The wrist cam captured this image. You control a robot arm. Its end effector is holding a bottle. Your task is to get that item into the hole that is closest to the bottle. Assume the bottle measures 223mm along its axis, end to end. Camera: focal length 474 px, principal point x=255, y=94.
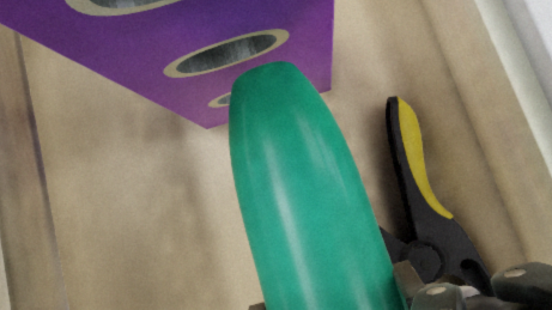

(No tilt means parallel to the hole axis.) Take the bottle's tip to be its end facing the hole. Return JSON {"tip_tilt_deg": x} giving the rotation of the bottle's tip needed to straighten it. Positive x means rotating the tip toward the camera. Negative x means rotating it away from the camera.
{"tip_tilt_deg": 11}

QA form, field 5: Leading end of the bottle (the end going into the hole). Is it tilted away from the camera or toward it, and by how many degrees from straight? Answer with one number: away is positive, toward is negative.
11°

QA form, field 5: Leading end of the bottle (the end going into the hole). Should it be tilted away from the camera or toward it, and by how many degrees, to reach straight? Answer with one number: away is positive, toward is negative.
-11°

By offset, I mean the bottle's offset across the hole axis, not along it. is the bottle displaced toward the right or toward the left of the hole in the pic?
toward the right

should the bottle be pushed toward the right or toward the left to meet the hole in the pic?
toward the left
